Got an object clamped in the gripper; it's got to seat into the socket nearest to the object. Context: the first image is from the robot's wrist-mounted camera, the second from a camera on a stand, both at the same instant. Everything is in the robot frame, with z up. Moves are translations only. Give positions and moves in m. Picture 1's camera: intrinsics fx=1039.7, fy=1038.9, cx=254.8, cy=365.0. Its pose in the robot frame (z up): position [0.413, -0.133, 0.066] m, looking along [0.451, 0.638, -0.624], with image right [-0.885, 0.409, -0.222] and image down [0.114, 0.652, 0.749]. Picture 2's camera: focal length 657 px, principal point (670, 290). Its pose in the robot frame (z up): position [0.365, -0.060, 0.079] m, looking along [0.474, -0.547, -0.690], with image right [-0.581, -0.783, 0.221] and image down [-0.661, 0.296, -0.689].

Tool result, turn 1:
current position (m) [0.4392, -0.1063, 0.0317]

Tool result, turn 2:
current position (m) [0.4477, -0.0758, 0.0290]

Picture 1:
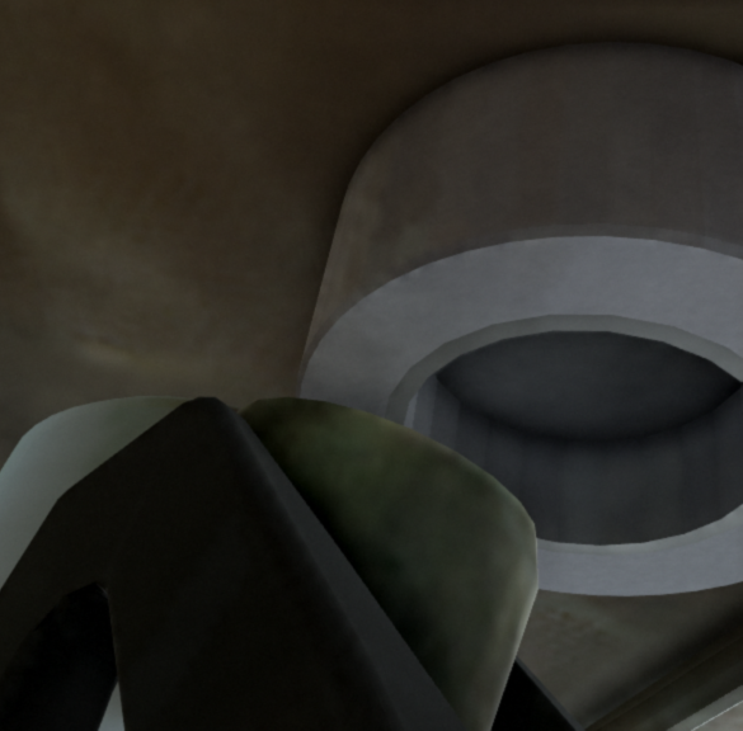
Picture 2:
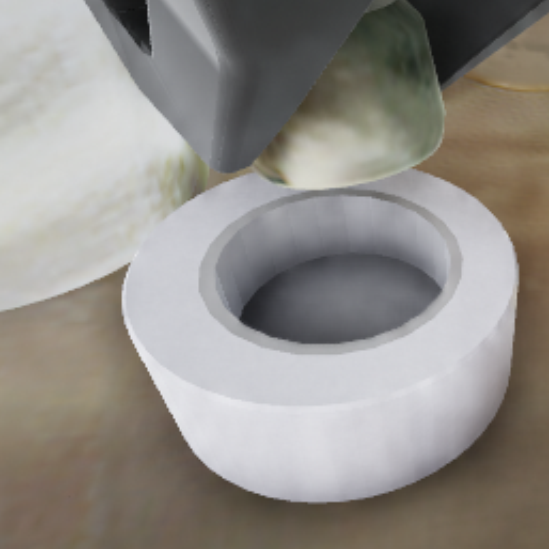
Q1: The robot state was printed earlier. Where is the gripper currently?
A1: [0.4477, -0.0758, 0.0290]
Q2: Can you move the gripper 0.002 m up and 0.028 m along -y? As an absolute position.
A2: [0.4477, -0.1038, 0.0310]
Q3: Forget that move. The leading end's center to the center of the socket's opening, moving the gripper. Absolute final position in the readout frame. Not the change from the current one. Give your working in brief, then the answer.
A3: Now at [0.4477, -0.0758, 0.0290]
Move by [-0.0120, 0.0062, -0.0067]
x: 0.4477 - 0.0120 = 0.4357
y: -0.0758 + 0.0062 = -0.0696
z: 0.0290 - 0.0067 = 0.0223
So: [0.4357, -0.0696, 0.0223]
